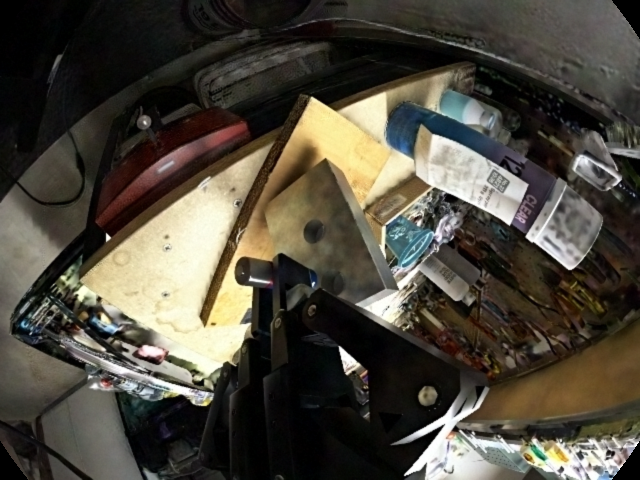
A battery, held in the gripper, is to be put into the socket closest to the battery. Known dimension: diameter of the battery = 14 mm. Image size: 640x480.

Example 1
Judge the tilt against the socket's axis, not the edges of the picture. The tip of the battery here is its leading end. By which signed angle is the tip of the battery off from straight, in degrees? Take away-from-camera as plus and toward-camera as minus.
-4°
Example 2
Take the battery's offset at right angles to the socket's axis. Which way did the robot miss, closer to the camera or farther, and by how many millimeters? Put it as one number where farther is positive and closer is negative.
+5 mm
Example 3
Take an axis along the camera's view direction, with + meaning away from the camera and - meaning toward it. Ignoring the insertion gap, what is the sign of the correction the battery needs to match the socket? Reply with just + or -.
-
